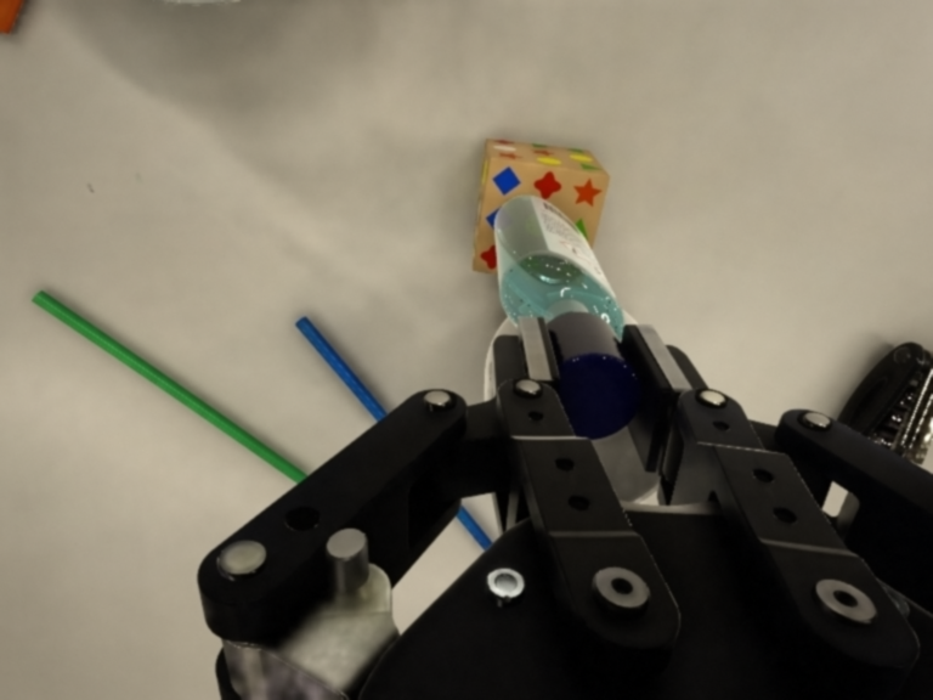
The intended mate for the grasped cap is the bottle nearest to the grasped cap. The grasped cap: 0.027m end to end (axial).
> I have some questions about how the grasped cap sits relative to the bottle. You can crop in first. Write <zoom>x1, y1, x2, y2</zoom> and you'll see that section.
<zoom>440, 170, 690, 420</zoom>
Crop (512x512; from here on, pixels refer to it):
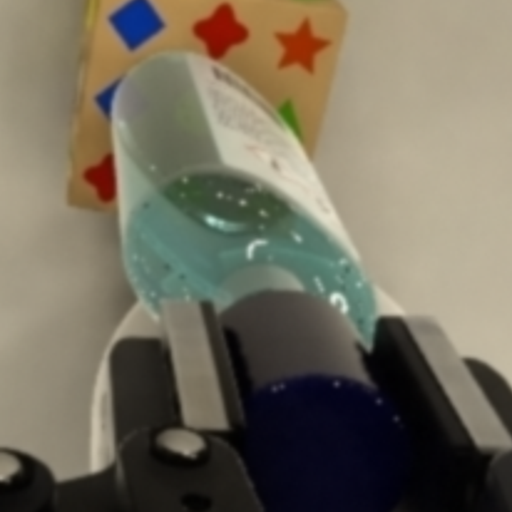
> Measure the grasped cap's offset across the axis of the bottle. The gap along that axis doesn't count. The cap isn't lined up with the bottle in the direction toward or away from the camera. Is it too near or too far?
Too near
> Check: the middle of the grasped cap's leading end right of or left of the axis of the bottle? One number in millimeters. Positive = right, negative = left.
-0.4
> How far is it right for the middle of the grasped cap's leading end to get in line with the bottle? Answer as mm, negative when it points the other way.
0.4
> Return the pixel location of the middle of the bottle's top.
(260, 308)
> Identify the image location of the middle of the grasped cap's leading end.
(276, 369)
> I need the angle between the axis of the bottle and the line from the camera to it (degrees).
26°
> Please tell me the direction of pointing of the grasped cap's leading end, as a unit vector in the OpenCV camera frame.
[0.00, -0.45, 0.89]
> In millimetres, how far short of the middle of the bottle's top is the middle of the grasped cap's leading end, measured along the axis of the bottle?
32.3 mm
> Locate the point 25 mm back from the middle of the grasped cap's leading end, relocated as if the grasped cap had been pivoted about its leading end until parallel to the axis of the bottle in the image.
(306, 464)
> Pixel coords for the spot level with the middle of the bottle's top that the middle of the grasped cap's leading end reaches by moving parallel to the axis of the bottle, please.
(247, 276)
